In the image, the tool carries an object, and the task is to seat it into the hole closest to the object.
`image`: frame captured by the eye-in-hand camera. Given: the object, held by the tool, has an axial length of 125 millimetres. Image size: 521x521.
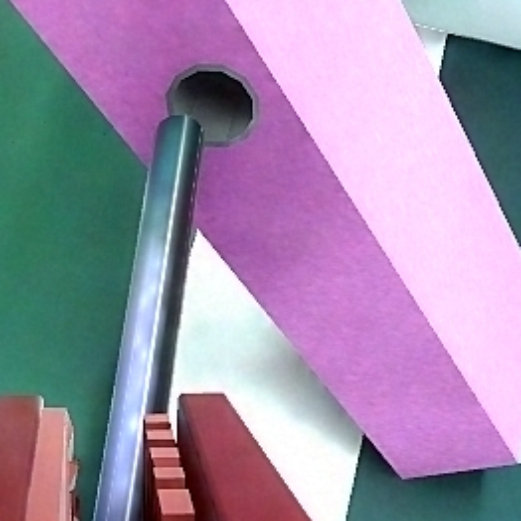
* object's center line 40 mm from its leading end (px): [136, 439]
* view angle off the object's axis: 42.3°
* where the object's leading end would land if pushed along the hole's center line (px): [185, 113]
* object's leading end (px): [180, 128]
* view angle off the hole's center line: 42.0°
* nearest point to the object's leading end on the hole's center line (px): [208, 122]
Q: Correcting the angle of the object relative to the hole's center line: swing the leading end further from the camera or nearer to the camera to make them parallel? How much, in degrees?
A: nearer, 1.5°
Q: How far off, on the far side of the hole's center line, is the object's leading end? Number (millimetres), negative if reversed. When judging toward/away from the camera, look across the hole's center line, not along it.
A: 1.9
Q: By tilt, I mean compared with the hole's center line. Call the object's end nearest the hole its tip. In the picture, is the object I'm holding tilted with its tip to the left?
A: Yes
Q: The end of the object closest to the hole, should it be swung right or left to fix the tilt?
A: It should be swung right.
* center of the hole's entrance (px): [212, 107]
